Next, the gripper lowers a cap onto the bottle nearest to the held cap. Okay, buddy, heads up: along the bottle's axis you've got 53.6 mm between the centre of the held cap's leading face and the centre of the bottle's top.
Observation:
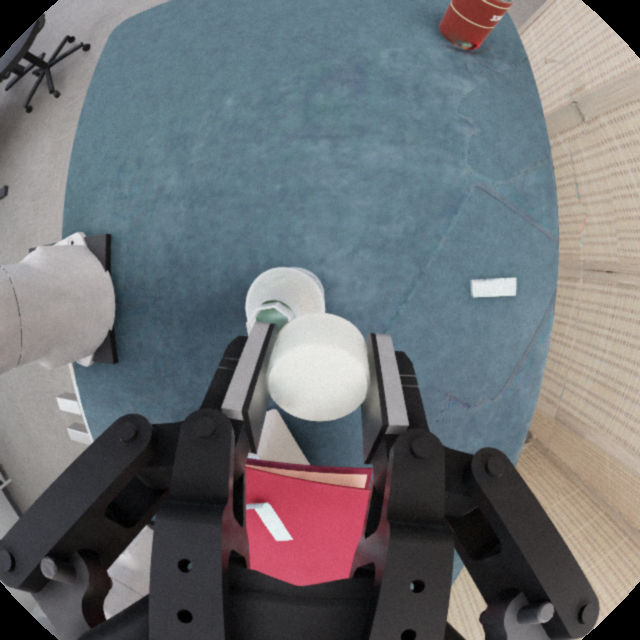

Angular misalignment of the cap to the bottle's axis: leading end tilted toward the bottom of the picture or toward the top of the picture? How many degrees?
Up, 18 deg

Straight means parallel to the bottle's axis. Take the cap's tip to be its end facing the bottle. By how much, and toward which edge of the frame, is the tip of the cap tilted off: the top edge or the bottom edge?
18° toward the top edge

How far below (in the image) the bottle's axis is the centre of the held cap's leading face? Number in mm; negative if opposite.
-3

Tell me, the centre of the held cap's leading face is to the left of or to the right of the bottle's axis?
Right
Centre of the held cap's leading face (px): (319, 354)
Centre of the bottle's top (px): (269, 329)
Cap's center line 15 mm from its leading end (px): (317, 384)
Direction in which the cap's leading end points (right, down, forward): [0.04, -0.48, 0.88]
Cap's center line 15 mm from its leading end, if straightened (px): (319, 370)
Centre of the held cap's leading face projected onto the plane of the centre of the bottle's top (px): (321, 323)
